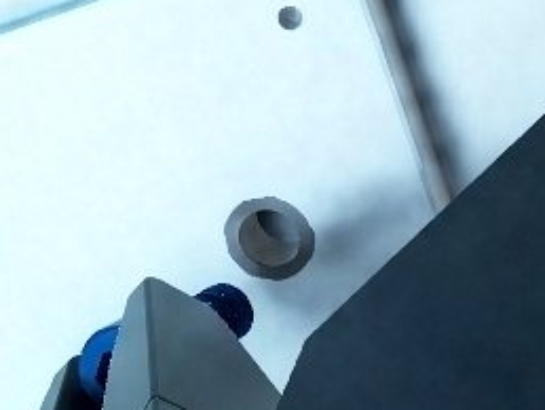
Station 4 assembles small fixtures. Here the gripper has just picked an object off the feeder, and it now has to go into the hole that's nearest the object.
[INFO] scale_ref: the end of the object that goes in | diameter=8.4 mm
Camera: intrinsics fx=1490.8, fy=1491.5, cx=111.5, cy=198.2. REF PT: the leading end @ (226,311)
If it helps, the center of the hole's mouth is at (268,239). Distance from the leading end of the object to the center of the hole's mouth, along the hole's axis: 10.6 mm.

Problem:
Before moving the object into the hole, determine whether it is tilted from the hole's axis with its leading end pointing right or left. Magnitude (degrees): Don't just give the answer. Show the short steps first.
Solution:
Leading end at (226,311)
10 mm back along its center line: (191,331)
If it were straight, that would be at (205,342)
The difference has a component of 15.1 px left
At about 7.41 px/mm, that's 15.1 / 7.41 = 2.0 mm
Its tail end leans asin(2.0 / 10) = 12° that way, so its leading end points right
Answer: right, 12°
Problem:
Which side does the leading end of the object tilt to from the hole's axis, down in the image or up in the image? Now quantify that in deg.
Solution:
down, 6°
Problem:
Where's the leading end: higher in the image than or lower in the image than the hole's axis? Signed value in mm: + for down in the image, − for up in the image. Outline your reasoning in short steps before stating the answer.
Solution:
Leading end at (226,311), hole at (268,239)
Gap along the axis ≈ 10.6 mm
Pushed straight in, it lands at (247,280)
Its miss has a component of 44.7 px down in the image
Scale that way ≈ 6.48 px/mm
Offset = 44.7 / 6.48 = 6.9 mm
Answer: 6.9
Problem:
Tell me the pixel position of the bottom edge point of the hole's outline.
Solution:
(267,267)
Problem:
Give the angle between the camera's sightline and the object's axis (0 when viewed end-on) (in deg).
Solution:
32°
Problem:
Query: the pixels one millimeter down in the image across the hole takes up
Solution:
6.6
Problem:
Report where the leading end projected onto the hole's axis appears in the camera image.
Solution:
(249,267)
